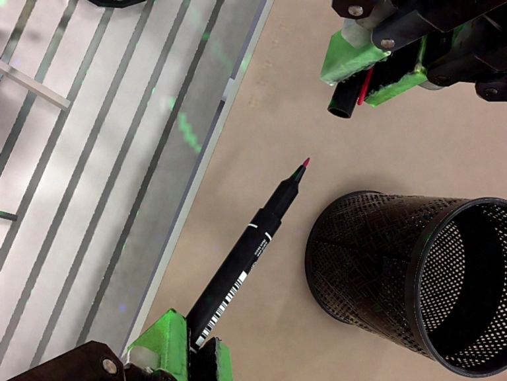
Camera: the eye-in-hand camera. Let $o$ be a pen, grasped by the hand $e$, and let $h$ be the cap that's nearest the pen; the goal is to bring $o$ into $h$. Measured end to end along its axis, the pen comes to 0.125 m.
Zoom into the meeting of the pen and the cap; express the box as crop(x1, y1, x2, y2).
crop(230, 40, 430, 240)
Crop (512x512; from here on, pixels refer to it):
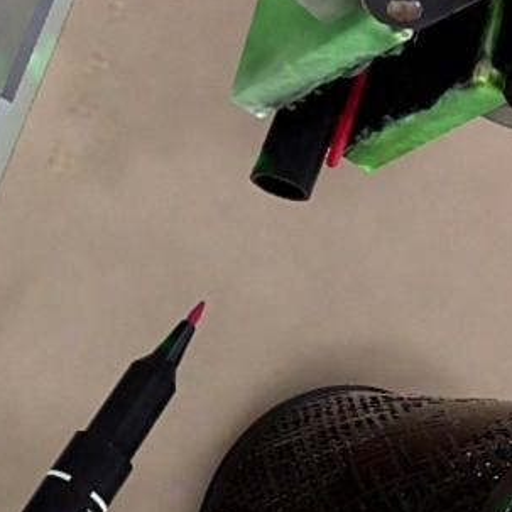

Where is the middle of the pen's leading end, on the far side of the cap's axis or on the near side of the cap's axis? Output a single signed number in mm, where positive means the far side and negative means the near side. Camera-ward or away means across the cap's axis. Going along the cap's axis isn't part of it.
-4.8

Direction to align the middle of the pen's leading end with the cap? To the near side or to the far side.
far side

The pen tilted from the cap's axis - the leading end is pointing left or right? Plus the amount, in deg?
11° right

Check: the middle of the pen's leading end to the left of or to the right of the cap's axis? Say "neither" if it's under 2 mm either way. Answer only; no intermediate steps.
left

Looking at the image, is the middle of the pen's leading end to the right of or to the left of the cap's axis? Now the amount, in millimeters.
4.8 mm left

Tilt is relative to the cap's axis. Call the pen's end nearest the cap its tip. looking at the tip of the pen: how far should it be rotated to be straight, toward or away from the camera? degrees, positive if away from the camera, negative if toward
-13°

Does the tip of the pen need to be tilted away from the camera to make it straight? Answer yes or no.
no
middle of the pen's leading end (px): [204, 301]
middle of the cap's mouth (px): [279, 187]

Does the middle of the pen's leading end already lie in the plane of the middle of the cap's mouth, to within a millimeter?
no
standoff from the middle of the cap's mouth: 24.0 mm
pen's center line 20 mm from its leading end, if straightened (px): [159, 414]
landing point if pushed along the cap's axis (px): [256, 169]
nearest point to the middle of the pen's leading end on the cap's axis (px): [229, 317]
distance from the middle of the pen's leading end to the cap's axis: 6.8 mm
